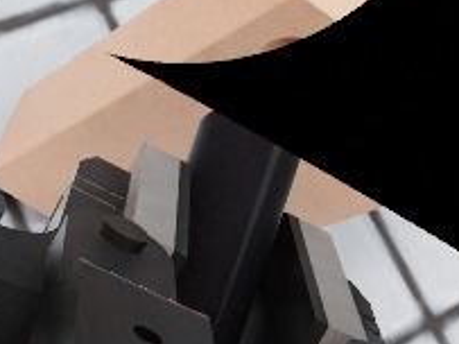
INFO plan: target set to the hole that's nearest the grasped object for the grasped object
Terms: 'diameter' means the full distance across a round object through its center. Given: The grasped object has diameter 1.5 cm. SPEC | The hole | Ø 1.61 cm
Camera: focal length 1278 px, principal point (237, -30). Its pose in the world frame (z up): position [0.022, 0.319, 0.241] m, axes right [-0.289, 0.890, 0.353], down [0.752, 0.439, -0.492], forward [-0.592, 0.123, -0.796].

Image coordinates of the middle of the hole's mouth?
(311, 72)
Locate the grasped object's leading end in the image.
(249, 141)
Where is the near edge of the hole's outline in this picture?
(322, 42)
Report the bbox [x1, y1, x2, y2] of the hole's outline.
[257, 37, 366, 105]
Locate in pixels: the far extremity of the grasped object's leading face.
(240, 170)
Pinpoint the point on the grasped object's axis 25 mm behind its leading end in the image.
(196, 295)
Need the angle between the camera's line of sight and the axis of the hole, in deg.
57°
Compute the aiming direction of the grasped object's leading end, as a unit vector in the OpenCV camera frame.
[0.27, -0.69, 0.67]
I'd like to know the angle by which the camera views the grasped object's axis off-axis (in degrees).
55°
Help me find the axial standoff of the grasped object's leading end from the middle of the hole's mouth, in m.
0.012 m
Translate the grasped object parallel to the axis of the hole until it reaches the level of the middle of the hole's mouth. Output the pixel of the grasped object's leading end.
(273, 72)
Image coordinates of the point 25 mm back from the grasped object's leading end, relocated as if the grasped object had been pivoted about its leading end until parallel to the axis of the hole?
(194, 303)
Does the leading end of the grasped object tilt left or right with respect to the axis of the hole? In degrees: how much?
0°
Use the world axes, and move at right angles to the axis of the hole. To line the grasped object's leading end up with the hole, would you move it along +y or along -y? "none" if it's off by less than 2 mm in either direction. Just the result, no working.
+y
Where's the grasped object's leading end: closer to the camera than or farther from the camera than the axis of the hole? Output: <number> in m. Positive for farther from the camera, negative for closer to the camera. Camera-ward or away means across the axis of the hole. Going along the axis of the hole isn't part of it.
+0.003
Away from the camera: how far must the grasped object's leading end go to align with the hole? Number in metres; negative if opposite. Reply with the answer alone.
-0.003
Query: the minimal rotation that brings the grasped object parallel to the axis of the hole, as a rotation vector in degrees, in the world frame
[0, 6, 1]
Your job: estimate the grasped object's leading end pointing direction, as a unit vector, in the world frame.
[-1.00, 0.02, -0.10]
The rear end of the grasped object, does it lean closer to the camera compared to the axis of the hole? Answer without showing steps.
Yes
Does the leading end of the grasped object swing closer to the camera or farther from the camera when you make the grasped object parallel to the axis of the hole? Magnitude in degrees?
Closer, 6°
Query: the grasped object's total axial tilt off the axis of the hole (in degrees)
6°
